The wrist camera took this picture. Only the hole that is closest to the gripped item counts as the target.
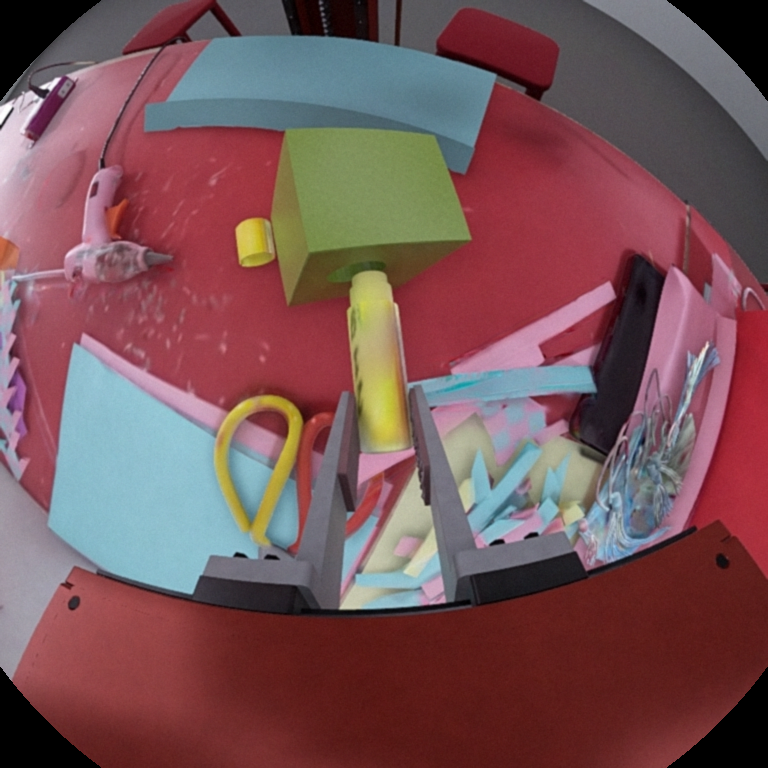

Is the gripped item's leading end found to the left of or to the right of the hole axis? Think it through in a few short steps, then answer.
Leading end at [369, 278], hole at [356, 272]
Gap along the axis ≈ 2.3 mm
Pushed straight in, it lands at [368, 274]
Its miss has a component of 10.8 px to the right
Scale that way ≈ 2.1 px/mm
Offset = 10.8 / 2.1 = 5.1 mm
So: Right

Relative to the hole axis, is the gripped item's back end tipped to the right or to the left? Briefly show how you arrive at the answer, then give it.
Leading end at [369, 278]
50 mm back along its center line: [380, 379]
If it were straight, that would be at [393, 377]
The difference has a component of 13.3 px to the left
At about 2.14 px/mm, that's 13.3 / 2.14 = 6.2 mm
Its back end leans asin(6.2 / 50) = 7° that way, so its leading end points to the right
So: Left

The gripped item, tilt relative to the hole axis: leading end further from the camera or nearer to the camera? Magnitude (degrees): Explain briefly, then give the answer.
If it were straight, the gripped item would be seen about 76° from end-on
It's seen about 64° from end-on
Its back end leans 76 - 64 = 12° nearer to the camera, so its leading end points further from the camera
So: Further, 12°

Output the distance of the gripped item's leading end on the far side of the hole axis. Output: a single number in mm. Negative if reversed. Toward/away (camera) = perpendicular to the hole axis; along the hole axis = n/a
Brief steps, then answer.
Leading end at [369, 278], hole at [356, 272]
Gap along the axis ≈ 2.3 mm
Pushed straight in, it lands at [368, 274]
Its miss has a component of 4.8 px further from the camera
Scale that way ≈ 0.54 px/mm
Offset = 4.8 / 0.54 = 8.9 mm
So: 8.9
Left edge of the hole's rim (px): [327, 279]
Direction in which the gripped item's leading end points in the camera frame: [-0.11, -0.99, 0.13]
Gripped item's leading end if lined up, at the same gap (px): [357, 276]
